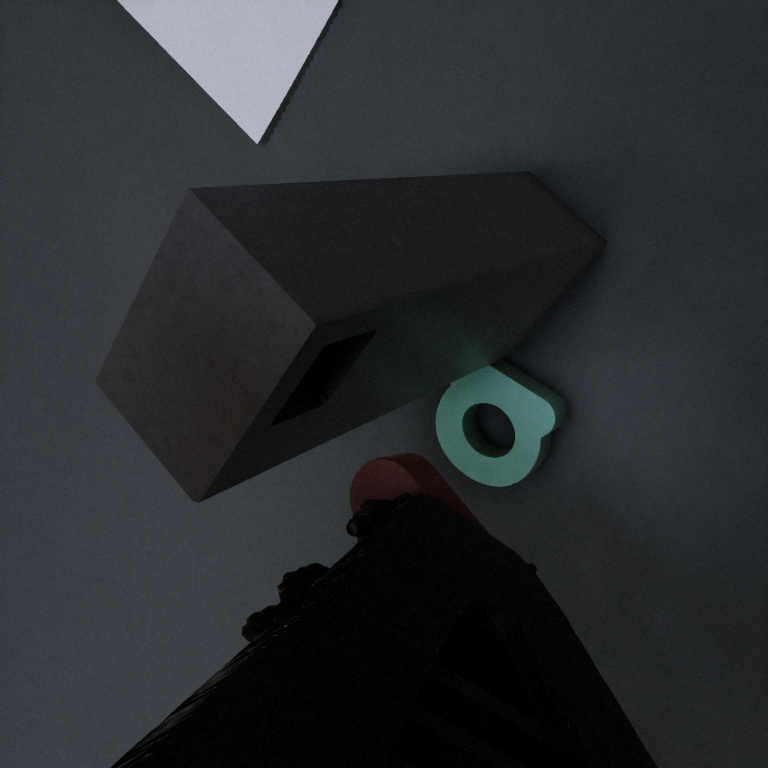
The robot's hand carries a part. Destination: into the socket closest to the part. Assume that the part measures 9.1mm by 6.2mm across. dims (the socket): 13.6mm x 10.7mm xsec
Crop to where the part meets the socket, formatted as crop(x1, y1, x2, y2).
crop(190, 270, 490, 570)
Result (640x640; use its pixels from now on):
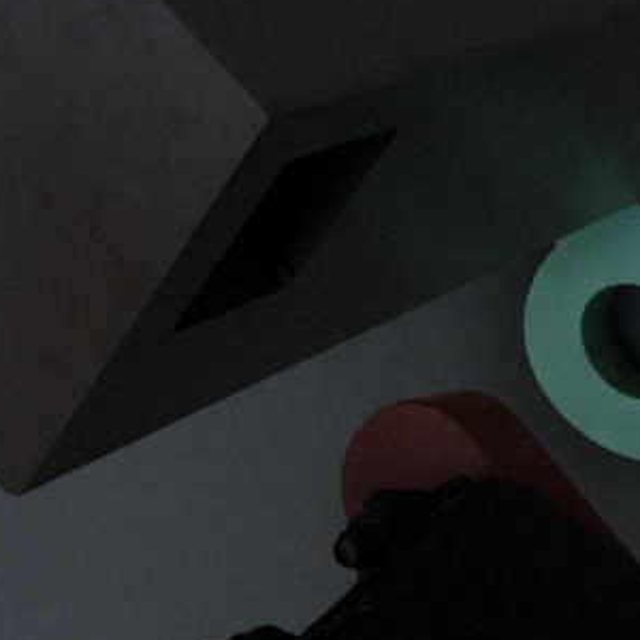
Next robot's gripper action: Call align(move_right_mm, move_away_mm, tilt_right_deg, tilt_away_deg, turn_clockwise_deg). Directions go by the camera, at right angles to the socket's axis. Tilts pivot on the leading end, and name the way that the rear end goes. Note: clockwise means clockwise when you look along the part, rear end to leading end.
align(2.6, 0.0, 4, 6, -9)
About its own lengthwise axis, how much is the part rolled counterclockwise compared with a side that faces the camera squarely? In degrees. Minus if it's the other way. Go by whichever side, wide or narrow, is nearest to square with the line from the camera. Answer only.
+29
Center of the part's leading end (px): [391, 416]
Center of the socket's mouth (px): [286, 229]
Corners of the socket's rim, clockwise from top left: [286, 161], [404, 124], [286, 287], [167, 336]
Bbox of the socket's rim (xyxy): [167, 124, 404, 336]
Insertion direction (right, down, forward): [-0.67, -0.70, 0.25]
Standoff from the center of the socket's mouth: 11.5 mm
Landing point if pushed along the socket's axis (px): [250, 261]
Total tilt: 7°
